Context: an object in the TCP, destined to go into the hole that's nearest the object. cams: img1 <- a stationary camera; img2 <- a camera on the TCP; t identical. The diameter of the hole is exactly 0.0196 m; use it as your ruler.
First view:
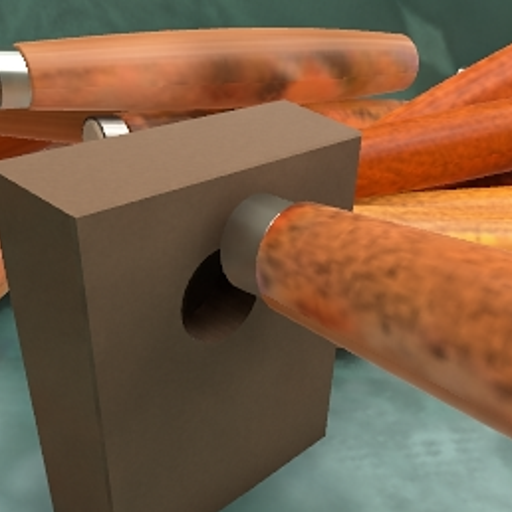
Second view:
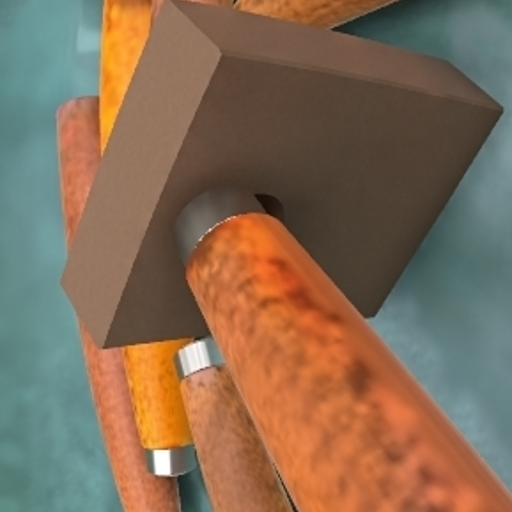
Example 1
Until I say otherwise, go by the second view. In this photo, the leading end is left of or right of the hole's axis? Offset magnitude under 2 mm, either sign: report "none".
left

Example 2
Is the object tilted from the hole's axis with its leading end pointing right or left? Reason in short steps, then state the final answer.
Leading end at (213, 219)
50 mm back along its center line: (342, 419)
If it were straight, that would be at (367, 414)
The difference has a component of 21.6 px left
At about 6.51 px/mm, that's 21.6 / 6.51 = 3.3 mm
Its tail end leans asin(3.3 / 50) = 4° that way, so its leading end points right
So: right

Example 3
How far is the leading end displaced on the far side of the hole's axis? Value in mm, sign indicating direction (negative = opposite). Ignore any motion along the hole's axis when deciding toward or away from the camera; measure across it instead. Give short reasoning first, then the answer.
The second view: leading end at (213, 219), hole at (242, 234)
The first view: leading end at (250, 240), hole at (222, 295)
Let g be the gap along the axis, d the offset away from the second view's camera, and s the offset to the right in the second view
s ≈ -2.6 mm
In the second view it looks -5.6 mm out along the axis: 0.79 g + 0.62 d + 0.01 s = -5.6
In the first view it looks -11.2 mm across the axis (down is positive): 1.0 d - 0.04 s = -11.2
Solving: g = 1.8 mm, d = -11.3 mm
So: -11.3

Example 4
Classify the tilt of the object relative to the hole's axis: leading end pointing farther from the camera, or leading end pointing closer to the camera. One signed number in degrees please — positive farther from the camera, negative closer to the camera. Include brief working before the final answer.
If it were straight, the object would be seen about 50° from end-on
It's seen about 45° from end-on
Its tail end leans 50 - 45 = 5° closer to the camera, so its leading end points farther from the camera
So: 5
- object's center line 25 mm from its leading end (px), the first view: (358, 282)
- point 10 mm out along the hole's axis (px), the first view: (261, 318)
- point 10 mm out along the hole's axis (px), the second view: (268, 265)
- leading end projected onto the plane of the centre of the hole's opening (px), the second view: (208, 213)
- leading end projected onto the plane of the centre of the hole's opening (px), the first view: (243, 236)

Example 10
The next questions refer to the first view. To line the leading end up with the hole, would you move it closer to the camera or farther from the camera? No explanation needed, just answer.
farther

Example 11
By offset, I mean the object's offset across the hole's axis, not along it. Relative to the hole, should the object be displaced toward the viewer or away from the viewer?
Away from the viewer
